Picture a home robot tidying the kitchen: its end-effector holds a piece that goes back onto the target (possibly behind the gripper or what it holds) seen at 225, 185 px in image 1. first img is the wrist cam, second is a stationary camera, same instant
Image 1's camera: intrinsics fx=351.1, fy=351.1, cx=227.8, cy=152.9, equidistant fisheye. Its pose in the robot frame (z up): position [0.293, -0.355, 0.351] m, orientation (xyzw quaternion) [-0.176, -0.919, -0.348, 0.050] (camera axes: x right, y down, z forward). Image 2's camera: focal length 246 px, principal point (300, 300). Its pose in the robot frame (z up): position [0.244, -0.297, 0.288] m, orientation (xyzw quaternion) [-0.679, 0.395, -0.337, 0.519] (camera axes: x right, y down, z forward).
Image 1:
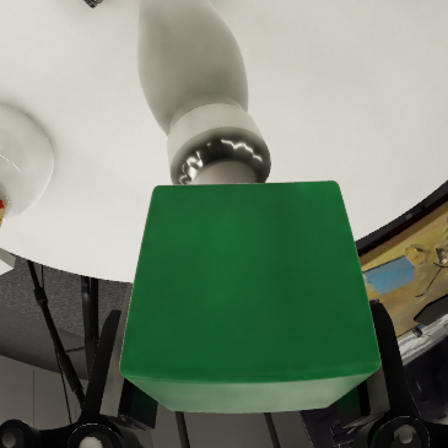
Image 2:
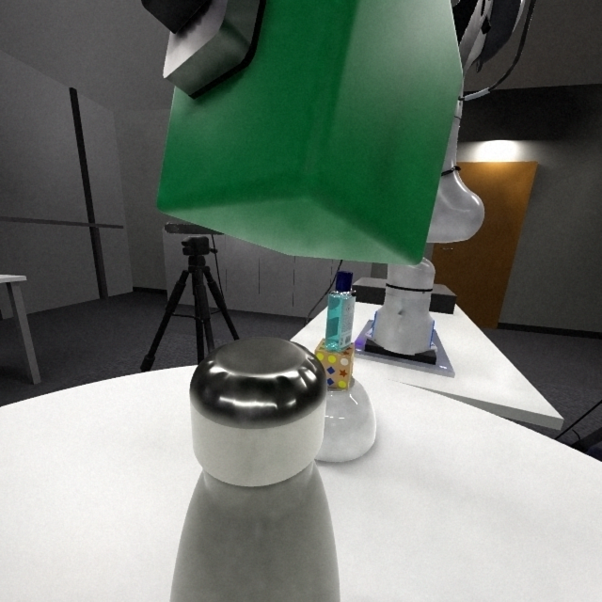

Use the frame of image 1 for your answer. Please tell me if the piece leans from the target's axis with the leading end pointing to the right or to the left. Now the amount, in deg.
Right, 13°
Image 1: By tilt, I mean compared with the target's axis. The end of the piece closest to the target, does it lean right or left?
It leans right.
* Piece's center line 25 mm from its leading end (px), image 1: (248, 310)
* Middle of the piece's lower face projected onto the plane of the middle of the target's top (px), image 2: (288, 365)
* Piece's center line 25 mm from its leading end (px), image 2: (312, 141)
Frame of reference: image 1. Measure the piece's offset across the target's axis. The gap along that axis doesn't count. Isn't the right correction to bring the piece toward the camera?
No
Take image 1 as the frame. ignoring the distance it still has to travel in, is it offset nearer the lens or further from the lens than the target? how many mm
nearer the lens, 11.4 mm
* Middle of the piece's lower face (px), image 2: (293, 240)
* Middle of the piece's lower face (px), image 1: (246, 236)
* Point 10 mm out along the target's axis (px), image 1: (231, 203)
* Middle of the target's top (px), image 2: (262, 352)
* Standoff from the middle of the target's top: 35.0 mm
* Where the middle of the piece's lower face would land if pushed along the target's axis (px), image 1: (223, 163)
